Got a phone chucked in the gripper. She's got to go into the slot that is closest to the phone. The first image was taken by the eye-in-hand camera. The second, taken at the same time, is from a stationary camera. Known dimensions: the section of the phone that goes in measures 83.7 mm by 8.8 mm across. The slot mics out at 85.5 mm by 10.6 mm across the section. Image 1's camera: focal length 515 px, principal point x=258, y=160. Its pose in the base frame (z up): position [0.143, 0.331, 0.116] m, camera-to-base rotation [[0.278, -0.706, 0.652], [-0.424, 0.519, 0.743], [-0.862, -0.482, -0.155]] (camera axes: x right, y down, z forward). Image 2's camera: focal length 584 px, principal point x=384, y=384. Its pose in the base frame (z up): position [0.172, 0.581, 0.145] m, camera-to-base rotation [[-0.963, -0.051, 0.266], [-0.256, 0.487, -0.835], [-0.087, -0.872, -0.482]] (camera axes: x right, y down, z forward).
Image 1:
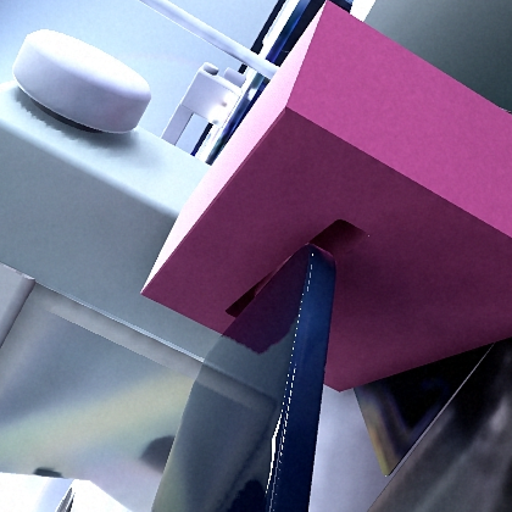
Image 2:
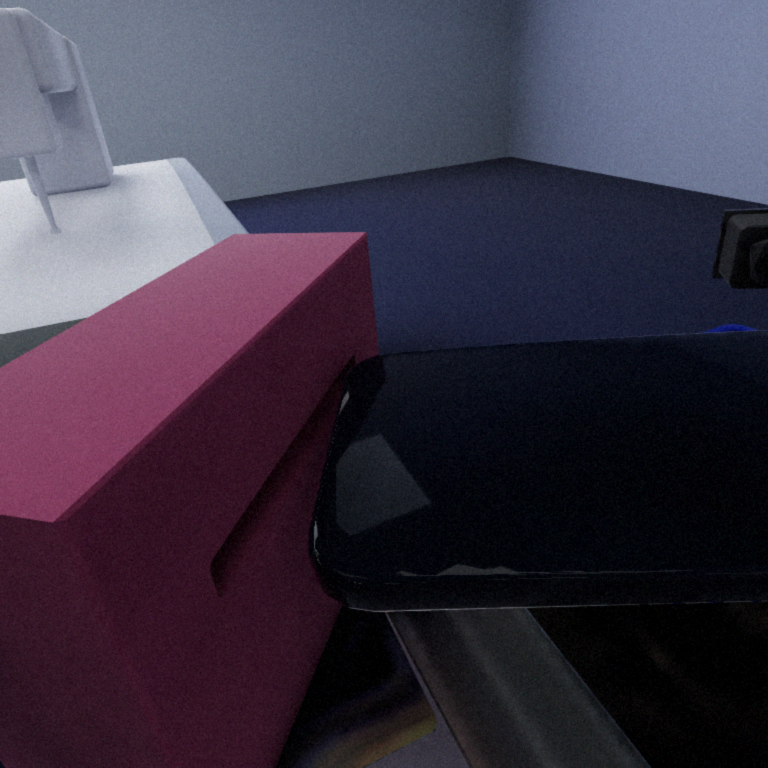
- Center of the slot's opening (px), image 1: x=283, y=280
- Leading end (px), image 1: x=261, y=305
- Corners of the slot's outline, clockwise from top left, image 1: x=222, y=310, x=339, y=217, x=372, y=235, x=245, y=322
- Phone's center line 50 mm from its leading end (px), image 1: x=221, y=467
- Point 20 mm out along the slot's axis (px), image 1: x=266, y=336
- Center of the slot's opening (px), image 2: x=302, y=448
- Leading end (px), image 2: x=330, y=452
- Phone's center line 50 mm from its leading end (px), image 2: x=550, y=442
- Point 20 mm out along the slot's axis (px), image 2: x=380, y=456
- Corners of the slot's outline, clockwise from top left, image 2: x=354, y=352, x=358, y=382, x=220, y=602, x=207, y=562
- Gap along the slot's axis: 9.4 mm
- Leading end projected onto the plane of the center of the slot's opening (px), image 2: x=293, y=448
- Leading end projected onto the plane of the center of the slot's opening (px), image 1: x=269, y=280

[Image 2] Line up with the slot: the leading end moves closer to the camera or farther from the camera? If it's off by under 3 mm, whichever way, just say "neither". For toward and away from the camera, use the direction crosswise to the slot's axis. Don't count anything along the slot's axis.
Farther

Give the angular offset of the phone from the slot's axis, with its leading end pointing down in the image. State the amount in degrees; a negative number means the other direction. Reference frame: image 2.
+8

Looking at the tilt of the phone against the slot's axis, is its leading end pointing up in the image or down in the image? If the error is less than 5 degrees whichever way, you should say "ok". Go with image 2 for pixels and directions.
Down

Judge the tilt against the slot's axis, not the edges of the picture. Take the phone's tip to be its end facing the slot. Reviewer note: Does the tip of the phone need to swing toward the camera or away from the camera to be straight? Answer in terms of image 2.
The tip needs to swing 9° away from the camera.

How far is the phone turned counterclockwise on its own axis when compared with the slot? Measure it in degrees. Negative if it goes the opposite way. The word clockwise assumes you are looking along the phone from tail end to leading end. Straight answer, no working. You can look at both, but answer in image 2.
+1

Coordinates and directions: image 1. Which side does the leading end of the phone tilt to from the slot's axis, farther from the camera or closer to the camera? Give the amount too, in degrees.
Farther, 12 degrees

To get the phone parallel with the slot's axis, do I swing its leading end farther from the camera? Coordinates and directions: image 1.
No
